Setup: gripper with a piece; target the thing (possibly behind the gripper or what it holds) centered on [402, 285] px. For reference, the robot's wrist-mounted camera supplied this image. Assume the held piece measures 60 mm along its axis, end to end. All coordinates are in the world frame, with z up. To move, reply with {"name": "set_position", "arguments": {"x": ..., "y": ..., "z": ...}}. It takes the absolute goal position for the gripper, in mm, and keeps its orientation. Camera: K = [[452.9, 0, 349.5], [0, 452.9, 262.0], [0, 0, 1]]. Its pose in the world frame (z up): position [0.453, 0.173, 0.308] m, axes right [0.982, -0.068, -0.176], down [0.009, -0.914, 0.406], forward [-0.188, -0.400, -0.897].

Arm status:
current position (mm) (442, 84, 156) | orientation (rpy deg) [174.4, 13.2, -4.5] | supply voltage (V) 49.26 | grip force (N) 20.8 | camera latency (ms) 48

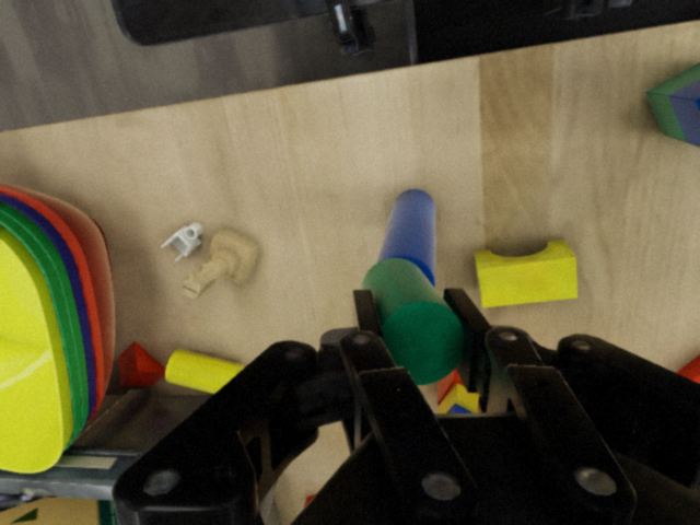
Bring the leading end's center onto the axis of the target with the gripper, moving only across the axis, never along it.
{"name": "set_position", "arguments": {"x": 445, "y": 83, "z": 156}}
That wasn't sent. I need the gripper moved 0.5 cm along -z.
{"name": "set_position", "arguments": {"x": 442, "y": 84, "z": 151}}
